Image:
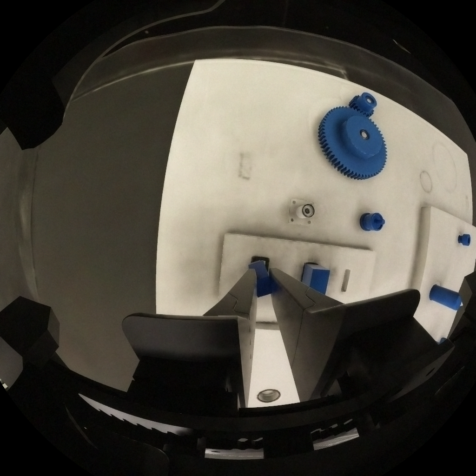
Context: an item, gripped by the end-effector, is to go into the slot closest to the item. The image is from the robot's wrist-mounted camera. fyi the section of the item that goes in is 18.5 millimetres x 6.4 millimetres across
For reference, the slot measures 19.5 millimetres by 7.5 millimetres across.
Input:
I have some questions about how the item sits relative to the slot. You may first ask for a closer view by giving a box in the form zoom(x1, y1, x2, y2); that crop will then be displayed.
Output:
zoom(200, 230, 300, 330)
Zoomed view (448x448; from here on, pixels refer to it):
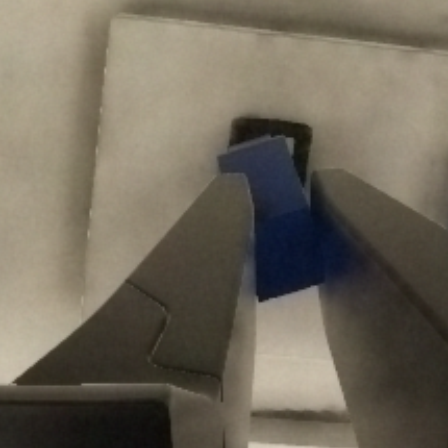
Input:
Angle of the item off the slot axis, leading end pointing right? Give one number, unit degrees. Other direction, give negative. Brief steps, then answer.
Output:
Leading end at (266, 199)
20 mm back along its center line: (278, 239)
If it were straight, that would be at (278, 239)
The difference has a component of 0.7 px right
At about 8.06 px/mm, that's 0.7 / 8.06 = 0.1 mm
Its tail end leans asin(0.1 / 20) = 0° that way
Answer: 0
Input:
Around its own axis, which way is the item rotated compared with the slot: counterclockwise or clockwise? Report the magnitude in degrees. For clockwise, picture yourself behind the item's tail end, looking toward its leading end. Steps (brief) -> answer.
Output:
Across its leading end, its midline runs from (245, 205) to (287, 192)
Matched to the slot, that would run from (244, 197) to (288, 201)
So it's rolled about 24° counterclockwise
Answer: 24° counterclockwise
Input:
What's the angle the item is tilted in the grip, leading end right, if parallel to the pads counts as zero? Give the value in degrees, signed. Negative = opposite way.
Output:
0
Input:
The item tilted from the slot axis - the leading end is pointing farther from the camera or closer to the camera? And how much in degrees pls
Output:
0°
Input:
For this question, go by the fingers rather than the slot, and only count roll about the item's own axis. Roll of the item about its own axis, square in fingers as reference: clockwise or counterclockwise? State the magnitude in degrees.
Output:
14° counterclockwise
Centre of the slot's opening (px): (262, 199)
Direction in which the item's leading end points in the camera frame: [0.03, -0.06, 1.00]
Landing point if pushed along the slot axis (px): (266, 198)
